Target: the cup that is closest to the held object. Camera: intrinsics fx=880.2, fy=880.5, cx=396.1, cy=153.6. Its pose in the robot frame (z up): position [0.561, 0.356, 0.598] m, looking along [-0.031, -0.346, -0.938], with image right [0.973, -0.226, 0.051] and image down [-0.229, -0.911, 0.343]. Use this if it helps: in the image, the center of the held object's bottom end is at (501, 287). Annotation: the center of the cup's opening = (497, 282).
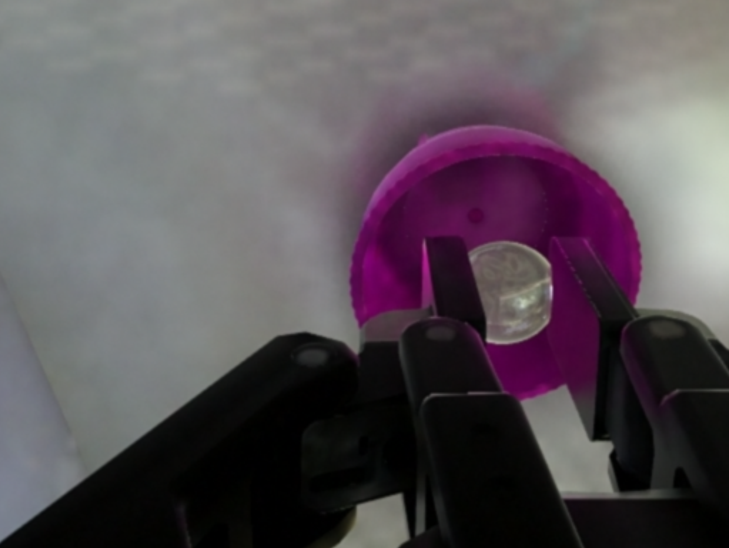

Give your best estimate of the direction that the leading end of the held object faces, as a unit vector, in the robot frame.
[0.00, -0.06, -1.00]

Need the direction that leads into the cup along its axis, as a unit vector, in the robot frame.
[0.00, 0.00, -1.00]

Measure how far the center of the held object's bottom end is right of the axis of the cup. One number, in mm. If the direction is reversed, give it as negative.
+0.4

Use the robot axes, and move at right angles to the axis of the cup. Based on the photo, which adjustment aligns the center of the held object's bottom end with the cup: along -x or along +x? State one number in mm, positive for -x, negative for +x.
+0.4
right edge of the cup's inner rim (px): (628, 240)
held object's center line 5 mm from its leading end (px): (505, 298)
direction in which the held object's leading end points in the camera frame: [-0.04, -0.28, 0.96]
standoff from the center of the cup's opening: 3.0 mm
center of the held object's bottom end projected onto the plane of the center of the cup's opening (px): (498, 280)
